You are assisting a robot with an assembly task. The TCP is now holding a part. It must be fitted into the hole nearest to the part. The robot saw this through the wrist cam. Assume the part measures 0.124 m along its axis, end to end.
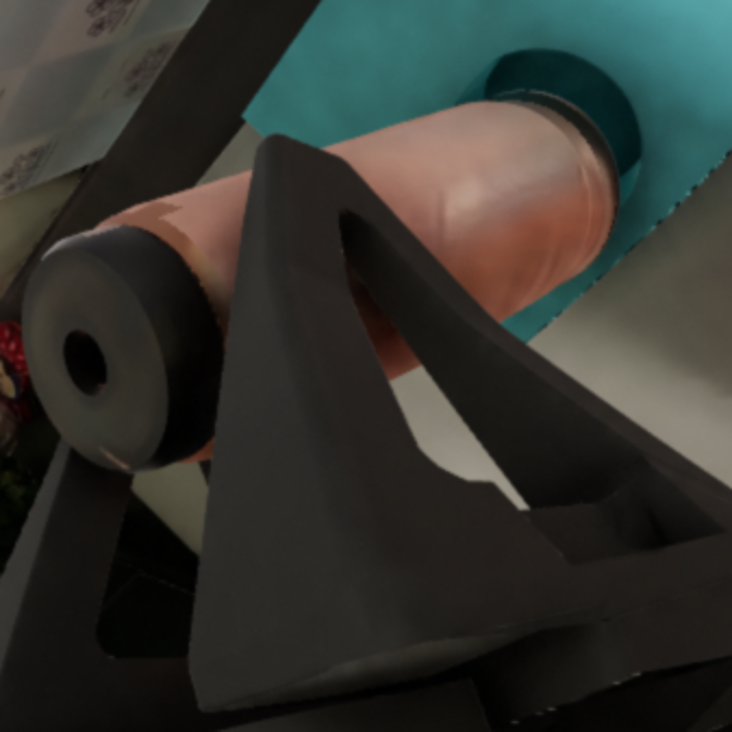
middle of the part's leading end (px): (527, 189)
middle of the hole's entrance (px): (540, 149)
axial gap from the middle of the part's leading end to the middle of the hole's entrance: 7 mm
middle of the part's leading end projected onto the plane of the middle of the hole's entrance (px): (534, 179)
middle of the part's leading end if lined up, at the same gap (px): (533, 158)
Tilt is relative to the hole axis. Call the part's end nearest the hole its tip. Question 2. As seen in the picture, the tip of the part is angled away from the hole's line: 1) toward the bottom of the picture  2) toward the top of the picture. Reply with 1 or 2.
1
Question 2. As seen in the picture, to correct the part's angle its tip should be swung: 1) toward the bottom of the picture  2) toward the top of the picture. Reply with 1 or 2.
2
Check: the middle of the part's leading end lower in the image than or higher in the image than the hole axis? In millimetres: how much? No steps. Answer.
lower, 8 mm
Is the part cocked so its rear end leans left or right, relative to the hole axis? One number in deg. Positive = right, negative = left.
-11
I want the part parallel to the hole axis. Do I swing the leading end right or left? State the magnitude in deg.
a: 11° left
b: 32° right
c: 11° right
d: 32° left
a
